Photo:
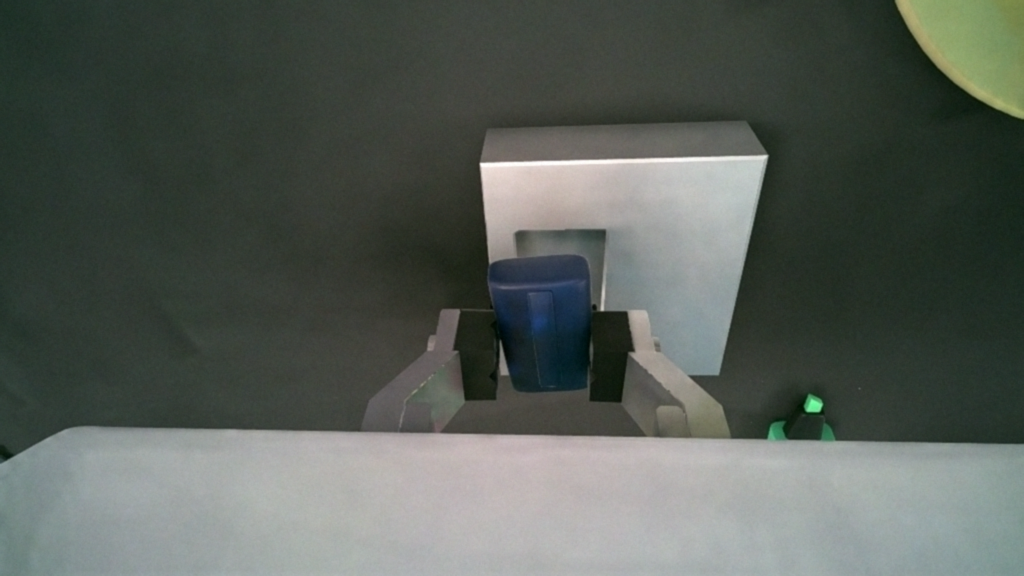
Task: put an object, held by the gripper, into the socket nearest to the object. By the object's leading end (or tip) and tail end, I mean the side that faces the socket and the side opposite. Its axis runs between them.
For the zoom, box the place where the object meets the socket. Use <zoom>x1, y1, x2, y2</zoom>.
<zoom>380, 120, 670, 410</zoom>
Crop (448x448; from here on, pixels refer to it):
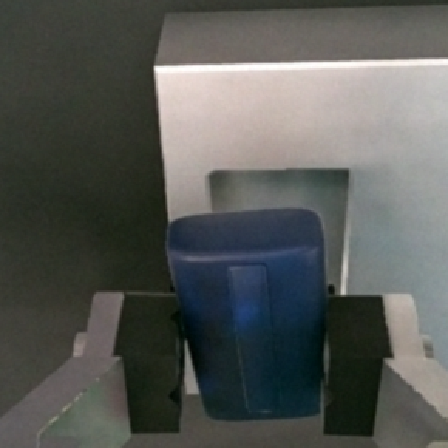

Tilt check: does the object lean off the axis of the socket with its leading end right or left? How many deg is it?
0 deg

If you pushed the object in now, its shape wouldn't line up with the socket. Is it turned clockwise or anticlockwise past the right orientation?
It's turned anticlockwise past it.

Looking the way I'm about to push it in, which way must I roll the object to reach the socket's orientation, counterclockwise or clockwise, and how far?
Clockwise, 4°.

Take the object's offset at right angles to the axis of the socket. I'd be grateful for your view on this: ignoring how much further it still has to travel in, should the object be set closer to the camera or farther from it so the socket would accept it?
farther
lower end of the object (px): x=254, y=295
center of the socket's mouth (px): x=279, y=257
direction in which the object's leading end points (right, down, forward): [0.05, -0.61, 0.79]
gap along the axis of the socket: 16 mm
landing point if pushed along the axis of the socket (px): x=254, y=239
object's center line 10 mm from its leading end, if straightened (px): x=253, y=334
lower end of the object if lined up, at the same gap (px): x=280, y=313
